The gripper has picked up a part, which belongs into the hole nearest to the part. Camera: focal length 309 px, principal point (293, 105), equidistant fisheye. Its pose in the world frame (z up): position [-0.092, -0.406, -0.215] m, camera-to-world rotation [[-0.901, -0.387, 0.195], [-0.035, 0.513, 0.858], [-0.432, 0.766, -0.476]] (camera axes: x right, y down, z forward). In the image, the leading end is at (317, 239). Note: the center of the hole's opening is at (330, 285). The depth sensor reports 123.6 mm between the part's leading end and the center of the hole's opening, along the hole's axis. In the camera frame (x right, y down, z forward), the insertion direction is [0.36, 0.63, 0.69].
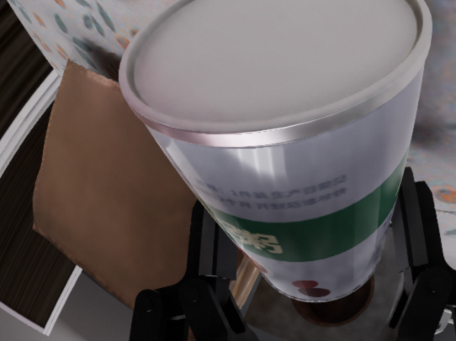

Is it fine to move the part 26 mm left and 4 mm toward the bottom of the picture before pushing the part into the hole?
No. Tilt the part's rear end 12 deg left and 4 deg toward the bottom of the picture, pivoting on its leading end. Then make that move, and slide it straight in.
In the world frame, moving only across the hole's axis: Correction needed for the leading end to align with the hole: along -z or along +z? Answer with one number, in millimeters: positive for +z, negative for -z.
16
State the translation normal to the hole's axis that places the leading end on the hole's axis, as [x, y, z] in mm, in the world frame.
[19.0, 9.0, 15.7]
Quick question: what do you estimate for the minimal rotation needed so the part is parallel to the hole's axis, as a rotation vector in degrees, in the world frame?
[-8, -4, 9]
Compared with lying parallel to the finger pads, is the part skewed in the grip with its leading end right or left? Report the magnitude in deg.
0 deg
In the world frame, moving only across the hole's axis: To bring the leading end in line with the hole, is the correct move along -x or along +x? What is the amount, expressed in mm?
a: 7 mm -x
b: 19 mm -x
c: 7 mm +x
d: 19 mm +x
d
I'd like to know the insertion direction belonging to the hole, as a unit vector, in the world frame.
[-0.43, 0.90, 0.00]
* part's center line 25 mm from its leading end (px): (313, 218)
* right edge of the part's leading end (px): (383, 234)
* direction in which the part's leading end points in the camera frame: [0.15, 0.72, 0.68]
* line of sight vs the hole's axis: 17 deg
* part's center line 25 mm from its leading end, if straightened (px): (300, 223)
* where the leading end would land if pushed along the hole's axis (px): (360, 277)
